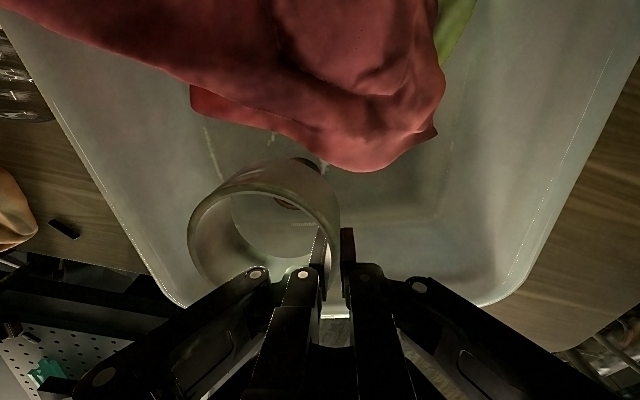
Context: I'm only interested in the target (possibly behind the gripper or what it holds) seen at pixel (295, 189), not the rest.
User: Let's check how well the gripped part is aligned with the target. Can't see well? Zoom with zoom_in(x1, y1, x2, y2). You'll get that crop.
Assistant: zoom_in(160, 130, 340, 310)
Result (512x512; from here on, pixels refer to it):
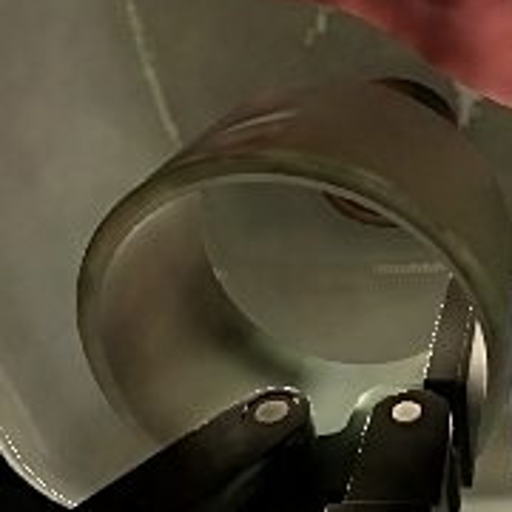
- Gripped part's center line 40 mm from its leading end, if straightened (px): (313, 353)
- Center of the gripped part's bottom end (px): (345, 245)
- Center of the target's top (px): (385, 169)
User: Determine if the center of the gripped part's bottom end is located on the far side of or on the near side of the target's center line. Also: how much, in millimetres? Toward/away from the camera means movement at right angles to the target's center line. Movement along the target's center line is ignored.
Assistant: Near side, 0.1 mm
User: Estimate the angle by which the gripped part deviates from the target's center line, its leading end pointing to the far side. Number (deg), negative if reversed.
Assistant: 1.6
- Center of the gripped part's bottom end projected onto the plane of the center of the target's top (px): (369, 164)
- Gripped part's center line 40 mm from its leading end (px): (300, 345)
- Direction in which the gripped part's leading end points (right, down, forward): [0.08, -0.44, 0.90]
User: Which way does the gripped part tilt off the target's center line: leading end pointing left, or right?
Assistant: Right
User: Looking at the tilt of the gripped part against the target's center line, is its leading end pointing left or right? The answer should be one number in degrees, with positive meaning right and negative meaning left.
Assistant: 4.1
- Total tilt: 4.4 degrees
